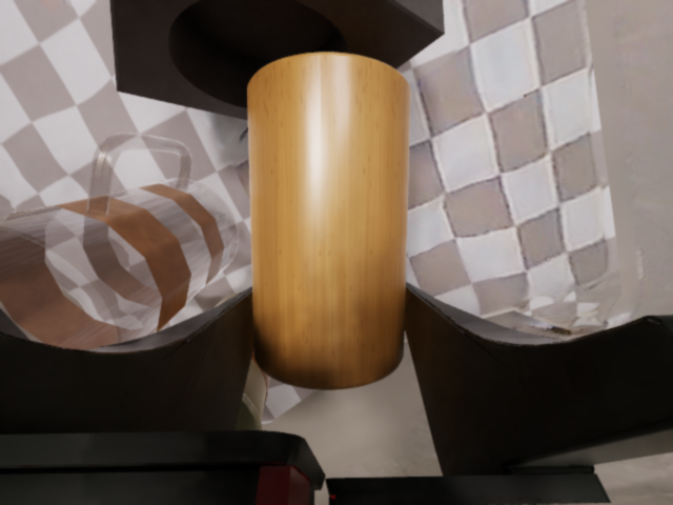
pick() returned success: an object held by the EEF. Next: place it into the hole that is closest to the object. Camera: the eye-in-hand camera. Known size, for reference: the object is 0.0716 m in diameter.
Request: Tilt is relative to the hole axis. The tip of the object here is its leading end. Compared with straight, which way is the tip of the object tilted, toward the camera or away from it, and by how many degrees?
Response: Toward the camera, 6°
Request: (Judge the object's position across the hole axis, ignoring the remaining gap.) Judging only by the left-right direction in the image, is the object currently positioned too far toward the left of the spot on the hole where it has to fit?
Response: No
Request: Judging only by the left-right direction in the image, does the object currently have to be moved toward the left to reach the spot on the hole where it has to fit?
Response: Yes
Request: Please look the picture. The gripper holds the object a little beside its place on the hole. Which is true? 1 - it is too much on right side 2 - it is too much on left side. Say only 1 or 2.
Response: 1
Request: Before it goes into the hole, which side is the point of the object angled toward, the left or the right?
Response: It's angled toward the right.
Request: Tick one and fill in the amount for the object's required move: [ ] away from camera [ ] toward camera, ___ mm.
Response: Toward camera, 5.0 mm
